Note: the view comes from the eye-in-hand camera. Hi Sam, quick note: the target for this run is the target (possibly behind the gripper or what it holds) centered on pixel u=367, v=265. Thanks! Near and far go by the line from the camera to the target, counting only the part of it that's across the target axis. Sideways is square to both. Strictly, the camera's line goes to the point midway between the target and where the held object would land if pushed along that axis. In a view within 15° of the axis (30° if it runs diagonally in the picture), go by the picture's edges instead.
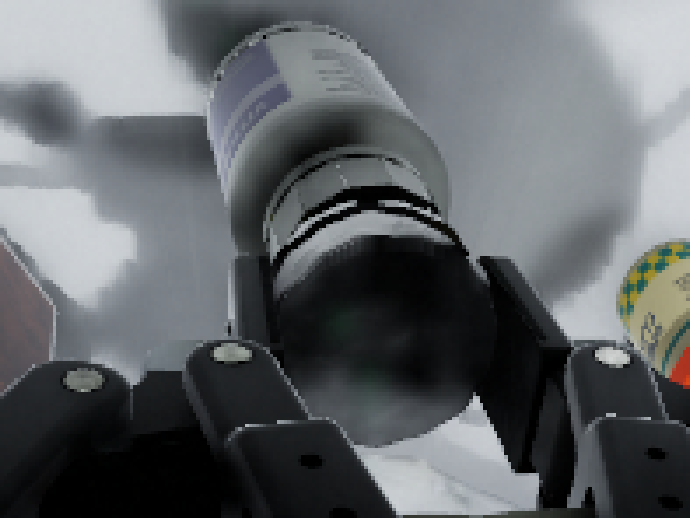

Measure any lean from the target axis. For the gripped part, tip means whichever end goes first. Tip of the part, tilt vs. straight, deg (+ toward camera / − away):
-11°
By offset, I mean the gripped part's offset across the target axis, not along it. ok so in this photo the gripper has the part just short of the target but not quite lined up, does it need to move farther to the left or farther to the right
farther to the right
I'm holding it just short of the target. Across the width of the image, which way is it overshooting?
To the left.
